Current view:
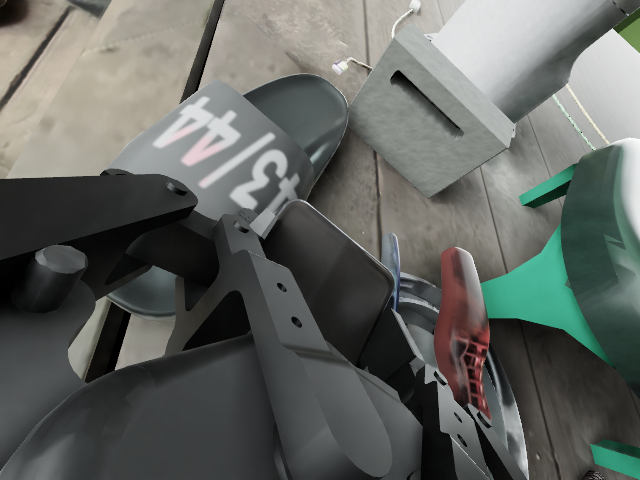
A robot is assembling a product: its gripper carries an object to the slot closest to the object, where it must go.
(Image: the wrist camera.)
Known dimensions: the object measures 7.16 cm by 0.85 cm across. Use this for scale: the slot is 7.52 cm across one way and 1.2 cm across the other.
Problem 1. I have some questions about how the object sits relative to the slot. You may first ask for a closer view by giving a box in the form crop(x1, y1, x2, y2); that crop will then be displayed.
crop(210, 10, 530, 330)
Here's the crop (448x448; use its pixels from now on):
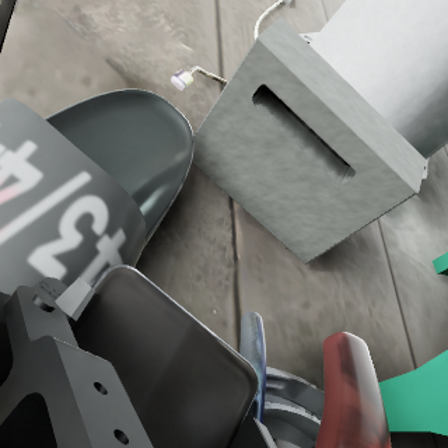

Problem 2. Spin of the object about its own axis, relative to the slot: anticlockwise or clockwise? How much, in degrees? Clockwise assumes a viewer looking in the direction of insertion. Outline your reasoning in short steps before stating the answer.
Across its leading end, its midline runs from [124, 263] to [254, 369]
Matched to the slot, that would run from [123, 265] to [257, 368]
So it's rolled about 4° clockwise
Answer: Clockwise, 4°

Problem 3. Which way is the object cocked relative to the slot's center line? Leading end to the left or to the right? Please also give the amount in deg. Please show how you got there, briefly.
Leading end at [192, 318]
30 mm back along its center line: [149, 386]
If it were straight, that would be at [151, 382]
The difference has a component of 3.3 px to the left
At about 2.95 px/mm, that's 3.3 / 2.95 = 1.1 mm
Its back end leans asin(1.1 / 30) = 2° that way, so its leading end points to the right
Answer: Right, 2°

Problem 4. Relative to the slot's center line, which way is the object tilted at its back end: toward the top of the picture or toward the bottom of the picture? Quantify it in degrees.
Down, 10°

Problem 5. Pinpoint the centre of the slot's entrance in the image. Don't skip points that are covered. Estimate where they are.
[303, 136]

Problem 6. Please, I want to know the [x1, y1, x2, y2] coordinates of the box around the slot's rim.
[253, 84, 352, 183]

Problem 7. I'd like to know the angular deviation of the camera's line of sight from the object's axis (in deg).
65°

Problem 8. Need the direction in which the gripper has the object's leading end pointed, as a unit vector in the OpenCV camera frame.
[0.52, -0.77, 0.37]

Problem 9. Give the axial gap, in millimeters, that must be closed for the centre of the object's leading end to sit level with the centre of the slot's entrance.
151.9 mm

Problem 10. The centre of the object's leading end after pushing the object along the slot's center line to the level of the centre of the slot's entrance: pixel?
[308, 137]
